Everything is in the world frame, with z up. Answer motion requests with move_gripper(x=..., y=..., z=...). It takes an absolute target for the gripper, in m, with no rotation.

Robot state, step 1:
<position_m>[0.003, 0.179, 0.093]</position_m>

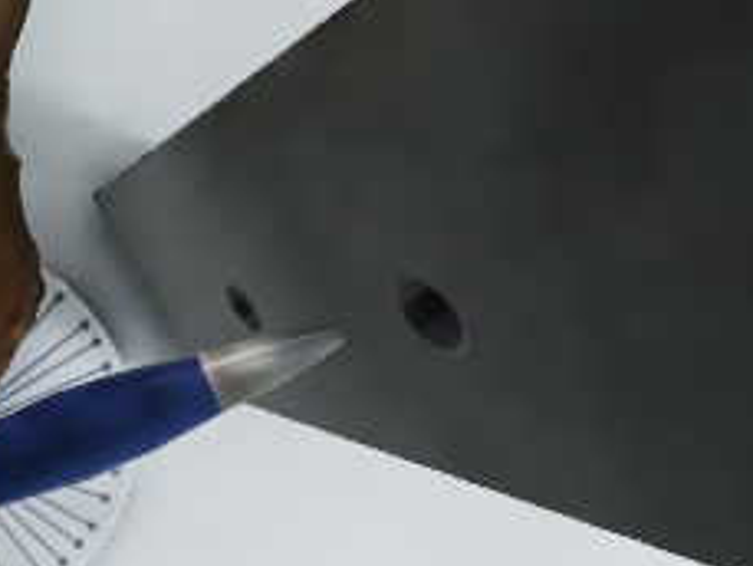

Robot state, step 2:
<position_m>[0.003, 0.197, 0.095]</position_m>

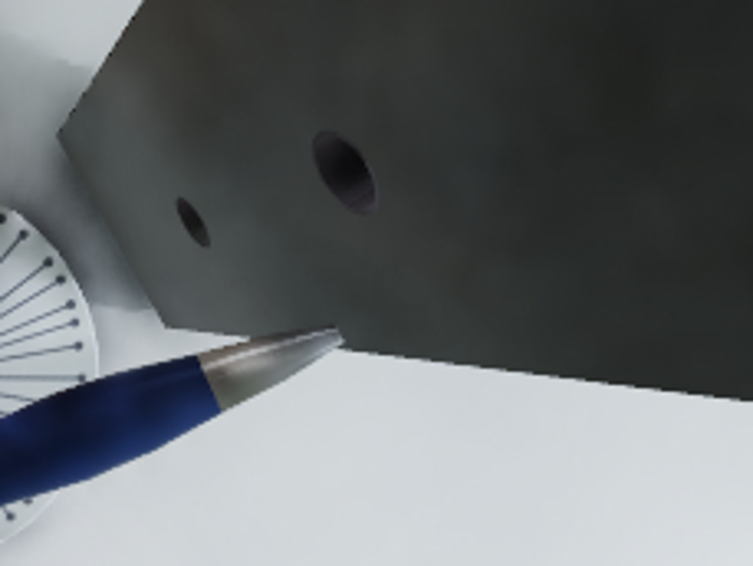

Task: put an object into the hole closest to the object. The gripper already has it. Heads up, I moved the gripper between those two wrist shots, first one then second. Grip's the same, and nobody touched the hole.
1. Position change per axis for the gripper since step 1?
[0.000, 0.018, 0.002]
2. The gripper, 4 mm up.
move_gripper(x=0.003, y=0.197, z=0.099)
